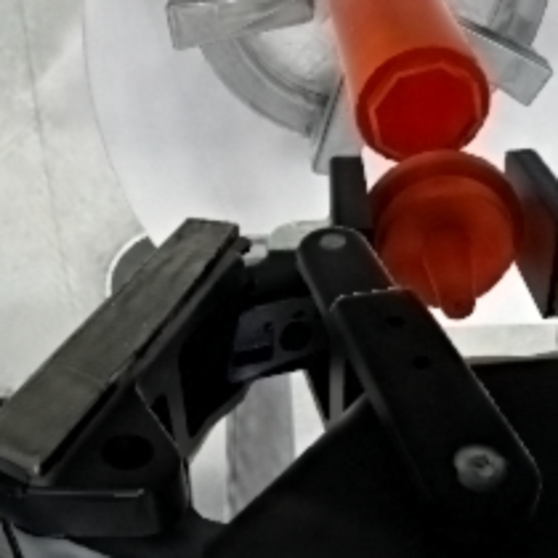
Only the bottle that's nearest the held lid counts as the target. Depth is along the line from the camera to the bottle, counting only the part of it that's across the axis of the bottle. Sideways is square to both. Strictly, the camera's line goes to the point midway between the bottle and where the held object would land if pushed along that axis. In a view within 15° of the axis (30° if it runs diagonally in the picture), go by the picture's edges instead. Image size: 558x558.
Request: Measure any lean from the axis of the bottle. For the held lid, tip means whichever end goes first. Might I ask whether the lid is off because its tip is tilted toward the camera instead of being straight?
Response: No
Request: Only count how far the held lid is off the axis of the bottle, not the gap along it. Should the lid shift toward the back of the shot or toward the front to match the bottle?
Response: Toward the front
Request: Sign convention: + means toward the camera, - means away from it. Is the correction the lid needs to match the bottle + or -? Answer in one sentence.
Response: The correction is +.
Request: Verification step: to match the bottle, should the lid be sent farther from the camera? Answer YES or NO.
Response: NO
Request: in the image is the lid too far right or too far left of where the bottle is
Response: too far left
